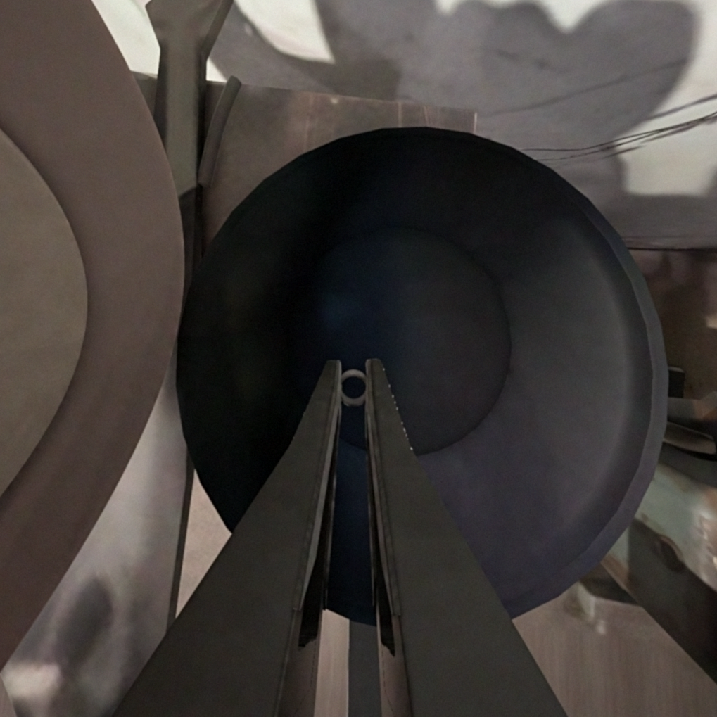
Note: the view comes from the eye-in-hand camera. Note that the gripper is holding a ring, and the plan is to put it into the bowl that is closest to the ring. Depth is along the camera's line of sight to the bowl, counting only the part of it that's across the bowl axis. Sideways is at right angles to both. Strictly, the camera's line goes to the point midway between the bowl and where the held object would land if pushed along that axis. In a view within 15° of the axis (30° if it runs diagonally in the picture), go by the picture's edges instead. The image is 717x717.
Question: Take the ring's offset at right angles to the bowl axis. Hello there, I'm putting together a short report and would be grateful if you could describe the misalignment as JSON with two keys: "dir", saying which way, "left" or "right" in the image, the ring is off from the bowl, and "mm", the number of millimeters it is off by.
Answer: {"dir": "left", "mm": 27}
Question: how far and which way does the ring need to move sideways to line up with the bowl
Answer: 27 mm right
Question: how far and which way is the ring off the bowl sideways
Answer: 27 mm left
